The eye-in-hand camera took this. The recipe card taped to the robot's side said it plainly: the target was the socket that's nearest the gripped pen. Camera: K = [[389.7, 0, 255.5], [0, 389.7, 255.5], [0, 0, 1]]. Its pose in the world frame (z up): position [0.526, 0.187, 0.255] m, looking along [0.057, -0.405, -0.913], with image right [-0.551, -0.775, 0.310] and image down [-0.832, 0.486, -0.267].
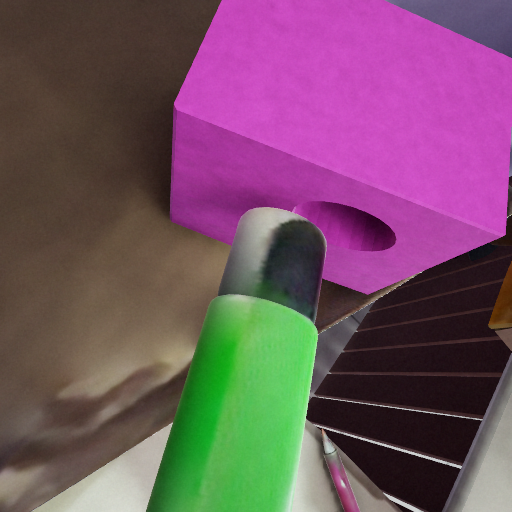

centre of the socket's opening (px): [343, 228]
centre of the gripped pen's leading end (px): [284, 226]
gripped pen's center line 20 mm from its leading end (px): [264, 315]
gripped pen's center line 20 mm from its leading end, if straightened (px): [258, 318]
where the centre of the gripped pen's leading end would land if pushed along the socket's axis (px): [292, 199]
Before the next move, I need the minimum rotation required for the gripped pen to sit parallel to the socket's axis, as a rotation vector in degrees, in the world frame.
[-7, -5, 0]
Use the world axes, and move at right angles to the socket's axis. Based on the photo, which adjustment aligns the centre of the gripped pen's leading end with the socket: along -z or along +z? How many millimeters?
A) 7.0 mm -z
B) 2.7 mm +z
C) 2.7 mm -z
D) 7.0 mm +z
C
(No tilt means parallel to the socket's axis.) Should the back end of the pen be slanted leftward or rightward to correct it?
It should be slanted leftward.
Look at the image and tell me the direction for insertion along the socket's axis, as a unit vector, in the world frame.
[0.61, -0.79, 0.00]
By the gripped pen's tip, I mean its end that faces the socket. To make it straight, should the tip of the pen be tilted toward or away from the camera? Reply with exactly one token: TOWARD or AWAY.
TOWARD
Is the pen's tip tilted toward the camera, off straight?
No.
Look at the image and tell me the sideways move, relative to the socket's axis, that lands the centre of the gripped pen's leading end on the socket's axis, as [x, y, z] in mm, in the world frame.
[-11.1, -8.6, -2.7]
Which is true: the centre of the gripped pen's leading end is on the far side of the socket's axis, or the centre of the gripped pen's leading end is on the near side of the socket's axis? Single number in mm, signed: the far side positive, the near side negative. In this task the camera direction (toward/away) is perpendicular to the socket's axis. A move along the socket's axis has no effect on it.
-7.4
